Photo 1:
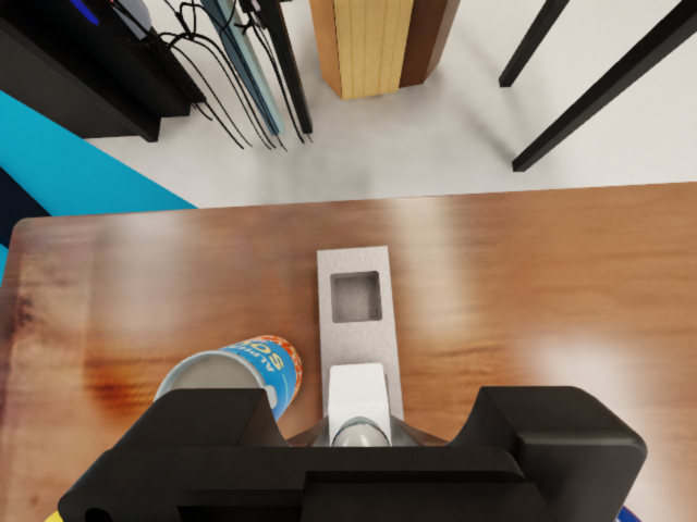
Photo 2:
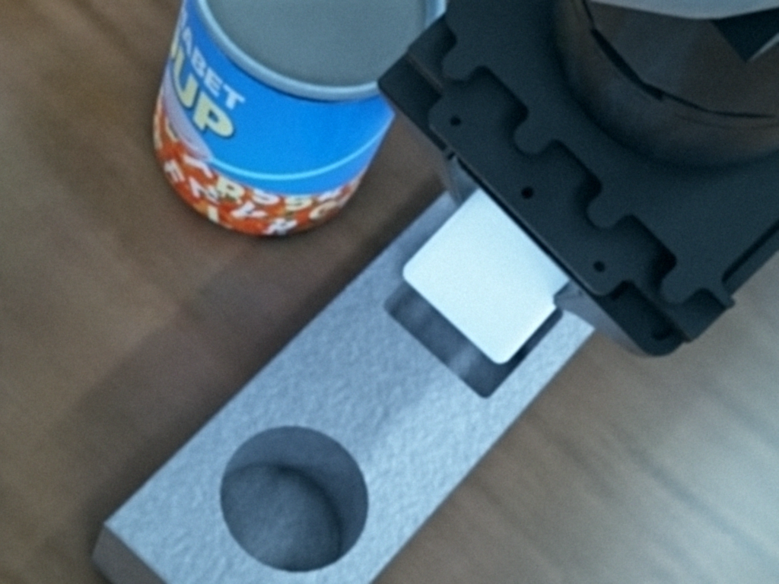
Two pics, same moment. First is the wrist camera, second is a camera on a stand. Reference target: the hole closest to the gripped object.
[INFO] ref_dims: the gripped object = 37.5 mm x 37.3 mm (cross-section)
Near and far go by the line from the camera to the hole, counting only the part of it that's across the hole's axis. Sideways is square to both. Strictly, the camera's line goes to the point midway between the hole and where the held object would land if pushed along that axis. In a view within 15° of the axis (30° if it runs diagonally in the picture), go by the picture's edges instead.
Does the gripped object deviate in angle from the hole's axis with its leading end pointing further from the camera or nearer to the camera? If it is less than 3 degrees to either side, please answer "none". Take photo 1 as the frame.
Nearer
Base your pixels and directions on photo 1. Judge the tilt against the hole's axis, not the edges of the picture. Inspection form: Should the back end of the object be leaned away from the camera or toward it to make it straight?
The back end should be leaned 4° toward the camera.
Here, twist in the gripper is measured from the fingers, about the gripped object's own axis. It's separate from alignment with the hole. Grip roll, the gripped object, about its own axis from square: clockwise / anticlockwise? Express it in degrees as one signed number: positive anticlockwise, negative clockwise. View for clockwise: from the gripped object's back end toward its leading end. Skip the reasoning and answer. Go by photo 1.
+3
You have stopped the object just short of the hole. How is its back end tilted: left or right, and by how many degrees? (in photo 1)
Right, 2°
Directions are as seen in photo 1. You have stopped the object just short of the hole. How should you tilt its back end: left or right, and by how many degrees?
Left, 2°
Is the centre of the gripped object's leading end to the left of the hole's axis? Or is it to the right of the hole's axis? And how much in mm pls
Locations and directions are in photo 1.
Left, 4 mm
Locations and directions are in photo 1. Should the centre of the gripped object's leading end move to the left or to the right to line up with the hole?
Right
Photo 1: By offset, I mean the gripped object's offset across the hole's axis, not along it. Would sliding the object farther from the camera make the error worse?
No
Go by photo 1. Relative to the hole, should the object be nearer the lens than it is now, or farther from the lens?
Farther
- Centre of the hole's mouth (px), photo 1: (362, 402)
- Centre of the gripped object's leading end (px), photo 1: (357, 390)
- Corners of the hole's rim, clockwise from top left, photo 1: (334, 375), (387, 372), (392, 431), (337, 433)
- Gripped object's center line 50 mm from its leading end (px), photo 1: (359, 432)
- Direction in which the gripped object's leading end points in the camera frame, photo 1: [0.02, 0.11, 0.99]
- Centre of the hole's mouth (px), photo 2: (474, 309)
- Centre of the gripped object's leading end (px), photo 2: (490, 277)
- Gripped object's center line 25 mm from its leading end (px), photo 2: (518, 243)
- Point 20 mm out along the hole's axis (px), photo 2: (498, 279)
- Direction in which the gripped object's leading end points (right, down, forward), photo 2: [-0.23, 0.34, 0.91]
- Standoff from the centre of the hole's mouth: 3 mm
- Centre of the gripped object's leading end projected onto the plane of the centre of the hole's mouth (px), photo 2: (486, 281)
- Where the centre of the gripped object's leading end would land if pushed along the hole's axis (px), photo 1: (357, 389)
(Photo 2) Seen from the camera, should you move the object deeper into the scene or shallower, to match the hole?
Shallower
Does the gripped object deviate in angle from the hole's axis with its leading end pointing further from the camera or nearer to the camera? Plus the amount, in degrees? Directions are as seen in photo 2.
Further, 5 degrees
